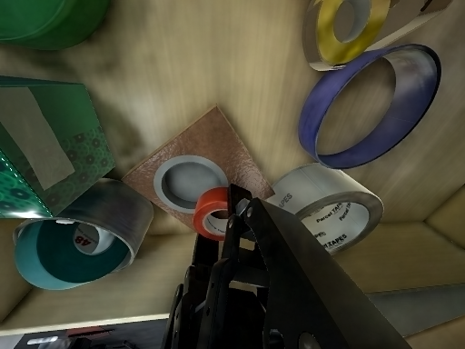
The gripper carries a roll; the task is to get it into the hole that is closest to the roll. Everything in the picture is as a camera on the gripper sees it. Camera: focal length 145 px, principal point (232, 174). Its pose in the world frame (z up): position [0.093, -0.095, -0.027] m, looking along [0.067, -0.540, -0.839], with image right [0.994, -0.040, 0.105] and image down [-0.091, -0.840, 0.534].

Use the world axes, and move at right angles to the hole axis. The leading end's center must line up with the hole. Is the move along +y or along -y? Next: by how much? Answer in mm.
+y, 24.9 mm
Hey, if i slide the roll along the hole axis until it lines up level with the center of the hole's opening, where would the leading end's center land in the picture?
(223, 204)
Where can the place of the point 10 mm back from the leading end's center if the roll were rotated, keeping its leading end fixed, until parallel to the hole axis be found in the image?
(224, 215)
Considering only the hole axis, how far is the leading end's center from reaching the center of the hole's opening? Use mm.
4.8 mm
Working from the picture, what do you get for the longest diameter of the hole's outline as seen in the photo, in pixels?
61 px
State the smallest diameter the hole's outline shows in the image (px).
47 px
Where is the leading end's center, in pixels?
(223, 208)
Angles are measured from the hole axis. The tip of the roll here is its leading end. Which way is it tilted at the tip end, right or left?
right
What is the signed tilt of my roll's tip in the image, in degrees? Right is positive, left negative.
4°
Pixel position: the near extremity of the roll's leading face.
(226, 186)
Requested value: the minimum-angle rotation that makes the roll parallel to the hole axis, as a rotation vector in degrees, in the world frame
[1, 4, 0]
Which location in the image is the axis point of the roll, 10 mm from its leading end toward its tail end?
(223, 215)
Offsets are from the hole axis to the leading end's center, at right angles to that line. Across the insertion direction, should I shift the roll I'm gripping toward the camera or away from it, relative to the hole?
I should shift it toward the camera.
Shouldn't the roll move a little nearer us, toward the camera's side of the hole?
Yes
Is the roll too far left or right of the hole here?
right
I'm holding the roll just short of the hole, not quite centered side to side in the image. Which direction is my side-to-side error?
Rightward.
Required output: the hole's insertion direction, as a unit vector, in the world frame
[0.00, 0.00, -1.00]
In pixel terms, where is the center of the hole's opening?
(192, 188)
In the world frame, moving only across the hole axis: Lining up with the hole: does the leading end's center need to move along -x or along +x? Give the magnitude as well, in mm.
-x, 26.6 mm
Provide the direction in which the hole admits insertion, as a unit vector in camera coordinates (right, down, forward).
[-0.11, -0.53, 0.84]
